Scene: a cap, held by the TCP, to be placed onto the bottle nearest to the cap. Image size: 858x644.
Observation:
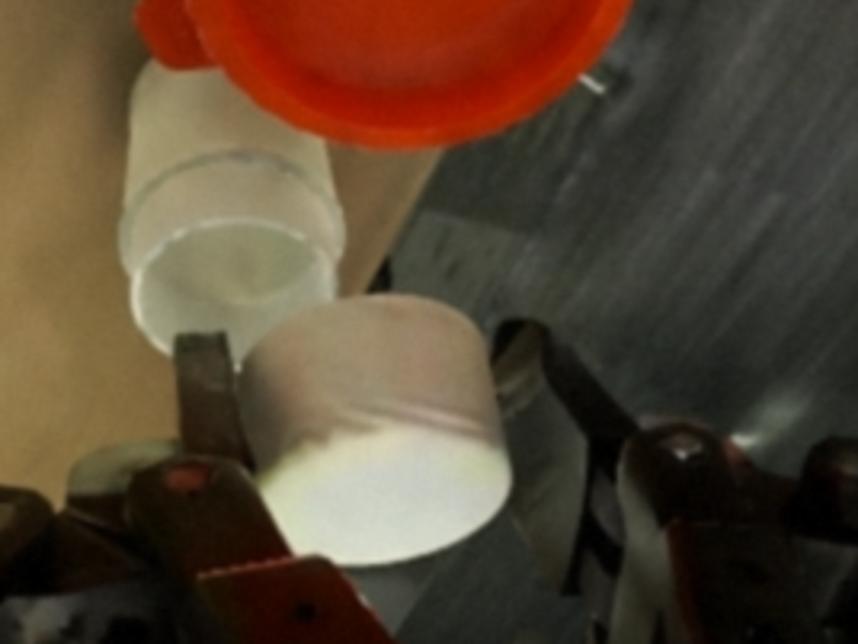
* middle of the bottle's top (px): (235, 299)
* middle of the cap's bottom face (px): (362, 374)
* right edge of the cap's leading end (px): (487, 358)
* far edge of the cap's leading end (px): (362, 442)
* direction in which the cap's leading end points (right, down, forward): [-0.03, -0.76, 0.65]
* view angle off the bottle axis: 44°
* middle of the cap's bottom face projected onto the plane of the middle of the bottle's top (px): (349, 281)
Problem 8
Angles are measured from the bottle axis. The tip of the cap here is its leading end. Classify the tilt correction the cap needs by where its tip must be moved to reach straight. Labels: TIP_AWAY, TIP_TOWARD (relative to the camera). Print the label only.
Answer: TIP_AWAY
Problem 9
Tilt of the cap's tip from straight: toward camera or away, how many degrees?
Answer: Toward, 8°
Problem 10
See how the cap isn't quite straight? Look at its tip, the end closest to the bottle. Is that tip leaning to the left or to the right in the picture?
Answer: Left
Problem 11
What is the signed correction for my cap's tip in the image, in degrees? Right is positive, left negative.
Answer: 2°
